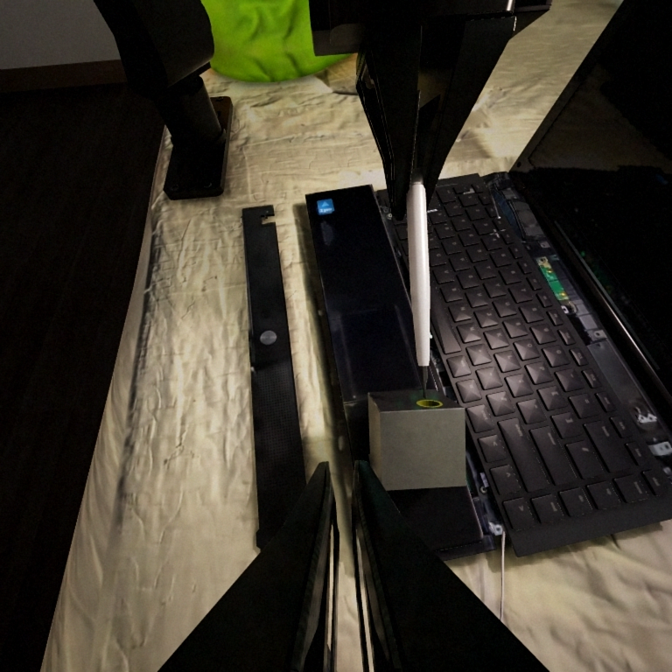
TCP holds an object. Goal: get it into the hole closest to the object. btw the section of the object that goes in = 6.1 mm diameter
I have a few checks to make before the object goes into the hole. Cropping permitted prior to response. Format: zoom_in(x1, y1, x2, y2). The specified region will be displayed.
zoom_in(380, 320, 480, 420)
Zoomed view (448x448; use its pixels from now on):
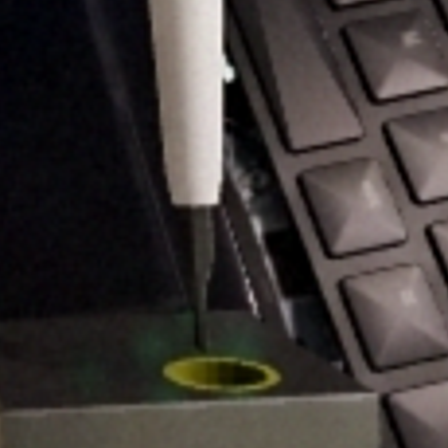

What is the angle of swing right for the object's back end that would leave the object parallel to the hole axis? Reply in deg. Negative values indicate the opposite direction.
+1.2

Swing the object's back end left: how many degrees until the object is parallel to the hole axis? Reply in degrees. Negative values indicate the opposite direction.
-1.2

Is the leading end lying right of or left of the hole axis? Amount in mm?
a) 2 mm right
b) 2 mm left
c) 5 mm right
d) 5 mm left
b

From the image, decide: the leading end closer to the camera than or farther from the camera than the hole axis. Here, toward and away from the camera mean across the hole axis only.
Closer
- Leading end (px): (202, 359)
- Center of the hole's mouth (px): (220, 373)
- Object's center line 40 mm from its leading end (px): (187, 34)
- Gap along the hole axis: 3 mm
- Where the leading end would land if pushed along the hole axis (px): (202, 380)
